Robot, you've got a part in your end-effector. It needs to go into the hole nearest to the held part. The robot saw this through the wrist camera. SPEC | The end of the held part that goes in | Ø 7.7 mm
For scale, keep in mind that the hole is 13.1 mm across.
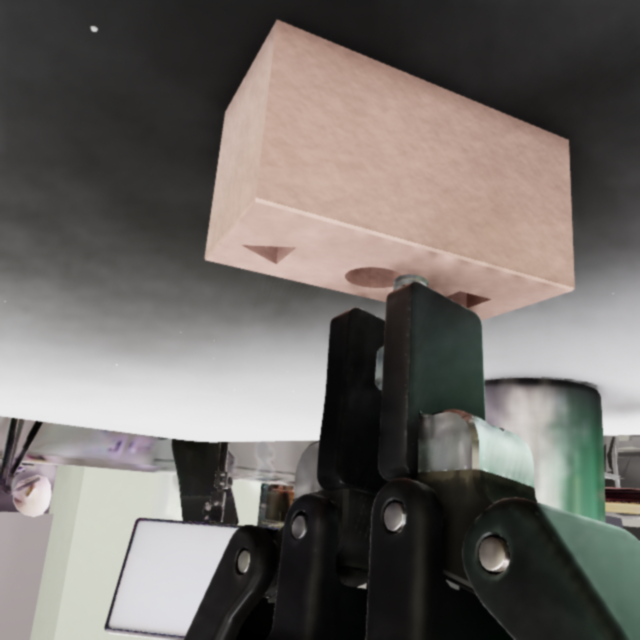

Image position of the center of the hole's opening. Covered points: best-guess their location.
(374, 278)
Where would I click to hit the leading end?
(410, 283)
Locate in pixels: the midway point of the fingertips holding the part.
(401, 316)
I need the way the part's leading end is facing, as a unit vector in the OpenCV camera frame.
[0.11, -0.90, 0.43]
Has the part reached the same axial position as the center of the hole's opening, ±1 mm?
Yes
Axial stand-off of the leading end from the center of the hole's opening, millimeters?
0.7 mm
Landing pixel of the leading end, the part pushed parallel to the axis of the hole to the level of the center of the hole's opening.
(411, 280)
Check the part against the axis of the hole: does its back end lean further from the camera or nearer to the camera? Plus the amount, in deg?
Nearer, 10 degrees
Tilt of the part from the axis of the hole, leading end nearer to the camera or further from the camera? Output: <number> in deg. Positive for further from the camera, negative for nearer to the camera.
10
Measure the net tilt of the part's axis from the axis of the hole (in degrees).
10 degrees
